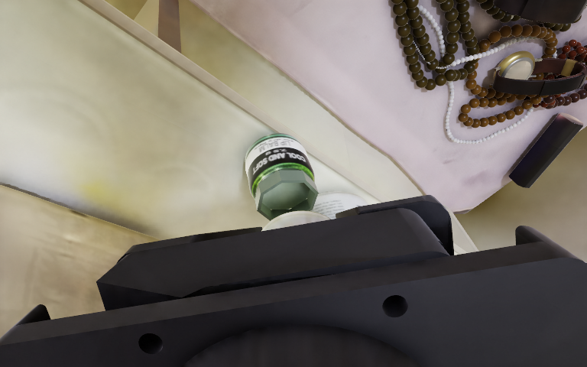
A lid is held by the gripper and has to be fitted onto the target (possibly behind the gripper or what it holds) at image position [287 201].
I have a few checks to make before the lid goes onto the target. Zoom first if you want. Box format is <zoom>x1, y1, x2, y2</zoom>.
<zoom>210, 120, 370, 280</zoom>
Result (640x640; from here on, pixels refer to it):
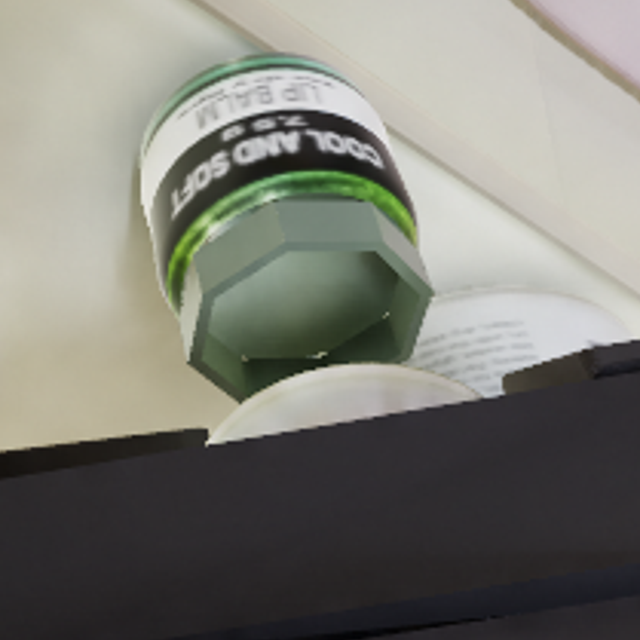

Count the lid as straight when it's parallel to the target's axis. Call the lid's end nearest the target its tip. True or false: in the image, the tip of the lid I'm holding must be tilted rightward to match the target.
False

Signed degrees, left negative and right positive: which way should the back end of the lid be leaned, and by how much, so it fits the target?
+8°

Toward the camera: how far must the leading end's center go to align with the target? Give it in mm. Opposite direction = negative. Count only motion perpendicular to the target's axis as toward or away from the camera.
-0.3

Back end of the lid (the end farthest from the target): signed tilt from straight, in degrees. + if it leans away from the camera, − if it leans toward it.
-8°

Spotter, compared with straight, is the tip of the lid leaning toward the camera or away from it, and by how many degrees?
Away from the camera, 8°

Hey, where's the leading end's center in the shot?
(359, 484)

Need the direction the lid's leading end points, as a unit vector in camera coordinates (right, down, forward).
[-0.06, -0.62, 0.78]

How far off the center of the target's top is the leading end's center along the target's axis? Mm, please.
21.6 mm

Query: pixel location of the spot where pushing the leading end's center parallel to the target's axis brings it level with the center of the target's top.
(313, 325)
